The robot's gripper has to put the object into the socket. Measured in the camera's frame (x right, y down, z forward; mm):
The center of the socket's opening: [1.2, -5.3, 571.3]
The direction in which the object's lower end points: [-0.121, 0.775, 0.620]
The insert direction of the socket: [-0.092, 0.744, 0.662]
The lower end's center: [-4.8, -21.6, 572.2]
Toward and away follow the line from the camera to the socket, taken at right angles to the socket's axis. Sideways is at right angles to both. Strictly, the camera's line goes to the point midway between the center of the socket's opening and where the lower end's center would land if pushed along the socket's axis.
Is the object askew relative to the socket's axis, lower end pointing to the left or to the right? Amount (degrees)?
1 degree left
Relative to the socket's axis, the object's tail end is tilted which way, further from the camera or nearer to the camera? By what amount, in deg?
3 degrees further
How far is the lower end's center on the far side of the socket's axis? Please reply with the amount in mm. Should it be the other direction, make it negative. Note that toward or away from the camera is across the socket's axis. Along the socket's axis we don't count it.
+11
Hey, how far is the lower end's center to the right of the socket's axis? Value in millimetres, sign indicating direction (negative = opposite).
-8
